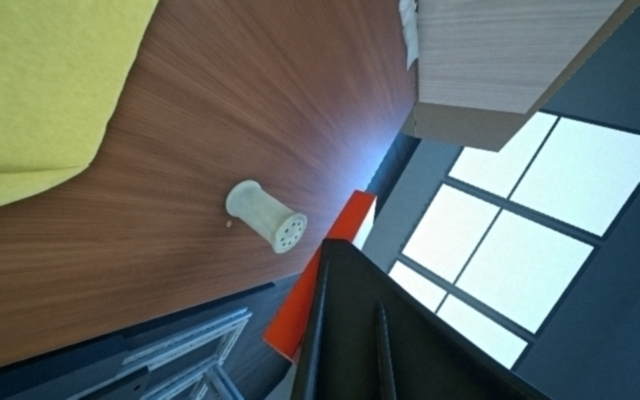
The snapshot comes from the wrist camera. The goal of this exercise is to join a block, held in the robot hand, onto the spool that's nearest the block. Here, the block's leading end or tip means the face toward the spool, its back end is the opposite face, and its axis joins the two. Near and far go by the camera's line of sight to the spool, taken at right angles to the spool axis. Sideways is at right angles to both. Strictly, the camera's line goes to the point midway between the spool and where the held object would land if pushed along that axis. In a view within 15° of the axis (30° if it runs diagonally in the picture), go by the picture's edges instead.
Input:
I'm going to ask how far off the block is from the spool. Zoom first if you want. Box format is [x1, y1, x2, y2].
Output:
[160, 150, 390, 380]
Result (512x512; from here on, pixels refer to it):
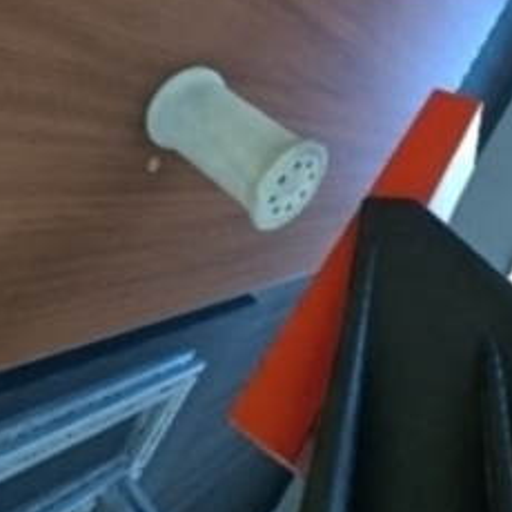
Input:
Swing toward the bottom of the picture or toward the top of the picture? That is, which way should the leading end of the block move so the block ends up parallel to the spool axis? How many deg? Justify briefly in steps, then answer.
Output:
Leading end at (361, 243)
10 mm back along its center line: (399, 261)
If it were straight, that would be at (395, 269)
The difference has a component of 8.9 px toward the top of the picture
At about 4.48 px/mm, that's 8.9 / 4.48 = 2.0 mm
Its back end leans asin(2.0 / 10) = 12° that way, so its leading end points toward the bottom of the picture
=> 12° up
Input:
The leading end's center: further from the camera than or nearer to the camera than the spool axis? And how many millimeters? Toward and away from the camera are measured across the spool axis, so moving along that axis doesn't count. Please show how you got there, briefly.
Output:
Leading end at (361, 243), spool at (293, 187)
Gap along the axis ≈ 29.1 mm
Pushed straight on, it lands at (275, 179)
Its miss has a component of 19.4 px nearer to the camera
Scale that way ≈ 1.72 px/mm
Offset = 19.4 / 1.72 = 11.3 mm
=> 11.3 mm nearer
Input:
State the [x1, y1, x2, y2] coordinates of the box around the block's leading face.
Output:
[225, 86, 434, 450]
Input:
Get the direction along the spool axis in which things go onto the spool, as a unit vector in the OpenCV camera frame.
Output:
[-0.77, -0.46, 0.44]
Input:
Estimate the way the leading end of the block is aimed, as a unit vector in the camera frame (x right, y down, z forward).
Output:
[-0.87, -0.29, 0.40]
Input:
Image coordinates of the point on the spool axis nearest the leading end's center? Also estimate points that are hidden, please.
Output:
(373, 247)
